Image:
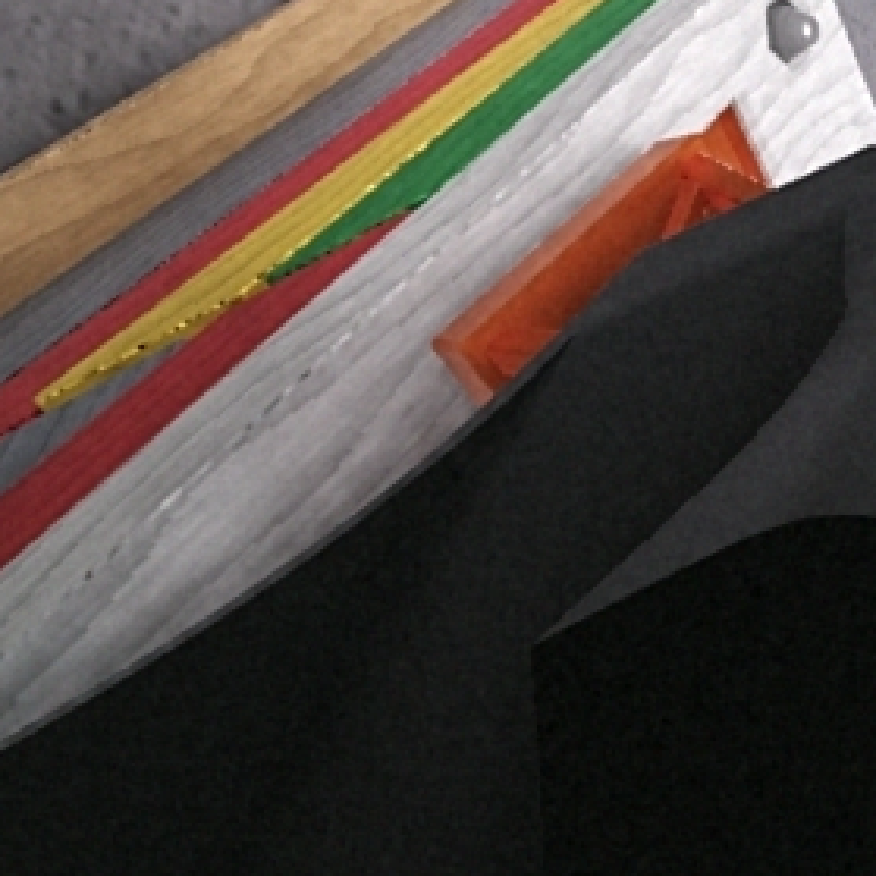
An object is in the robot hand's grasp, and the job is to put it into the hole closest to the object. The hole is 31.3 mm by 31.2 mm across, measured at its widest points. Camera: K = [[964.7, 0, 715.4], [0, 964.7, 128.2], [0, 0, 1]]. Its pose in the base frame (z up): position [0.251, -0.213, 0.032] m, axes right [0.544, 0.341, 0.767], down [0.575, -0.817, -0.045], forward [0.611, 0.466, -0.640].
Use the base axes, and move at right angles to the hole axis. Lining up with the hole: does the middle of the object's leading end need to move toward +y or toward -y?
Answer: +y
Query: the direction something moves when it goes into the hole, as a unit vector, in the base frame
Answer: [0.00, 0.00, -1.00]
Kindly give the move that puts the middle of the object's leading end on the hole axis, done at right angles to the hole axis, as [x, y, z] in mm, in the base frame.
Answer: [15.8, 16.7, 0.0]
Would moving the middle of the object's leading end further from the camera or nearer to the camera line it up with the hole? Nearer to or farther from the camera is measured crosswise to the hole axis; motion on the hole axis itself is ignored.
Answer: Further
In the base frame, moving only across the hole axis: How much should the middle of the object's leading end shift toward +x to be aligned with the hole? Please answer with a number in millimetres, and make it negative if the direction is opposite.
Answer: 15.8
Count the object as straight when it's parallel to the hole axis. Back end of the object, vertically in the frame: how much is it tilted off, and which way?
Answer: 2°, up
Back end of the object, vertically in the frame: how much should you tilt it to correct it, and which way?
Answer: 2°, down
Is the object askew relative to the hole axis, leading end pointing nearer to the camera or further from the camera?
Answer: Further
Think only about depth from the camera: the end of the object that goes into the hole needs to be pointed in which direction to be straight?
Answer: Toward the camera
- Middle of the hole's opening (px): (725, 274)
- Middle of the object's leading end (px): (639, 352)
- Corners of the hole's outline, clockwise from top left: (740, 91), (828, 286), (709, 470), (587, 258)
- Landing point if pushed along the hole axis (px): (587, 344)
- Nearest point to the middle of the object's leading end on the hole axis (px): (775, 277)
